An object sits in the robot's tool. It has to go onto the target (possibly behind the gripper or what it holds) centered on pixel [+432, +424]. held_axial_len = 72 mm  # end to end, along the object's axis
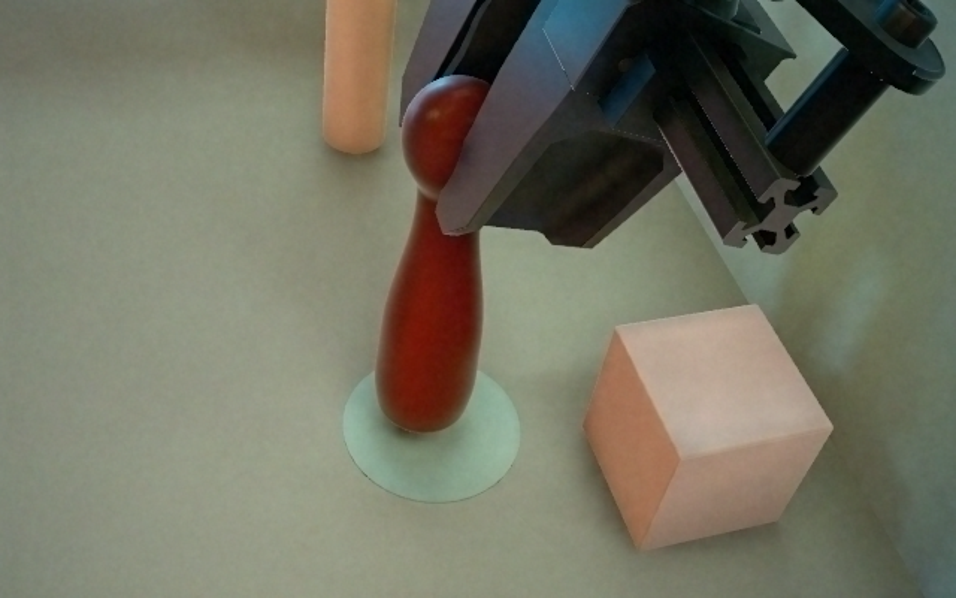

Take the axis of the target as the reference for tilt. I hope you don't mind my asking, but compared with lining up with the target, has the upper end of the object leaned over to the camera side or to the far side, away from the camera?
Far side

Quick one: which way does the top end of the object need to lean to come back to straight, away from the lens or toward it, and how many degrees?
Toward the lens, 2°

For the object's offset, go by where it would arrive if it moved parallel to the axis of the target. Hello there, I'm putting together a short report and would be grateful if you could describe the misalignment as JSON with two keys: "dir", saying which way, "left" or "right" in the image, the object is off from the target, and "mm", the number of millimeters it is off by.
{"dir": "left", "mm": 2.8}

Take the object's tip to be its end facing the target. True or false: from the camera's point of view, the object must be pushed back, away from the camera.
False
